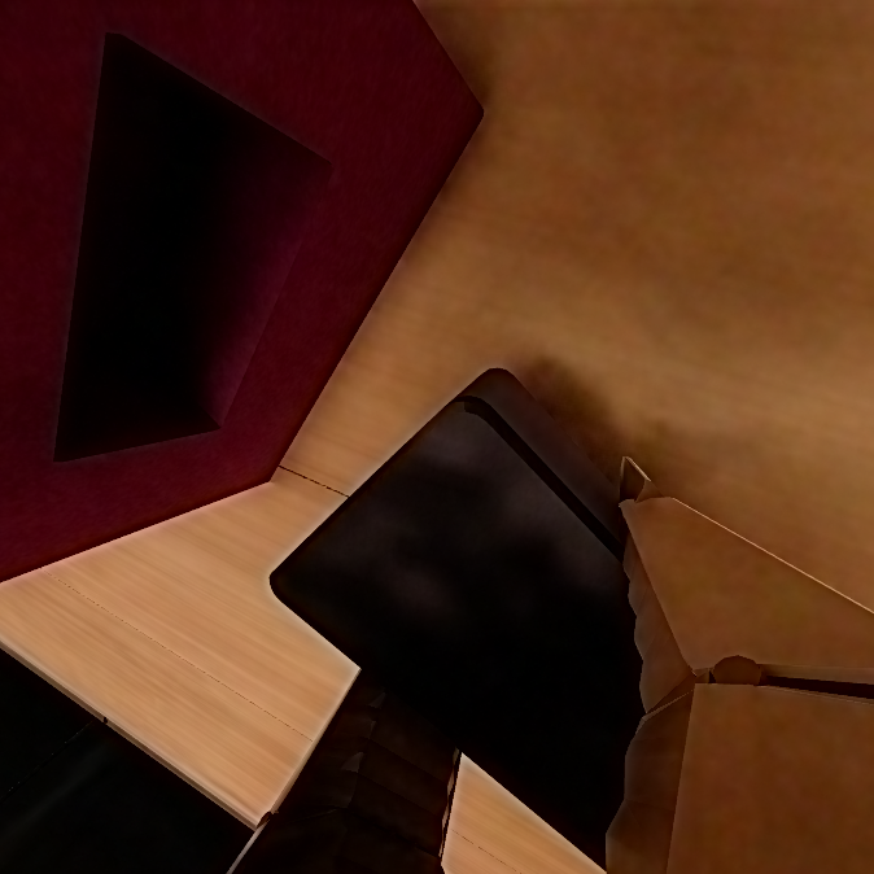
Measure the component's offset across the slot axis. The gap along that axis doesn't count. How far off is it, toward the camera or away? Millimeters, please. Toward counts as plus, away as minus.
-5.1 mm
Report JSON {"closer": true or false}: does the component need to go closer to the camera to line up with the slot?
{"closer": true}
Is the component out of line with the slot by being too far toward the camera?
No
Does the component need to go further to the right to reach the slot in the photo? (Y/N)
N
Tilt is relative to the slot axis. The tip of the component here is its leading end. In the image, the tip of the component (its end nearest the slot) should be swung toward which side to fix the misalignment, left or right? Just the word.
right
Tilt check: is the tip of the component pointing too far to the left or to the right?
left
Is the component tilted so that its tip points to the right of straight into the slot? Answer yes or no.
no
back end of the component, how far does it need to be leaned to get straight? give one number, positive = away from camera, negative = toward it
-12°
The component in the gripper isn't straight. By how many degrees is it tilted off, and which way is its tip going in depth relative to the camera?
12°, tip toward the camera
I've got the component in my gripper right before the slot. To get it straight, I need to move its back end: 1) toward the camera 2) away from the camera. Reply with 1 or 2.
1
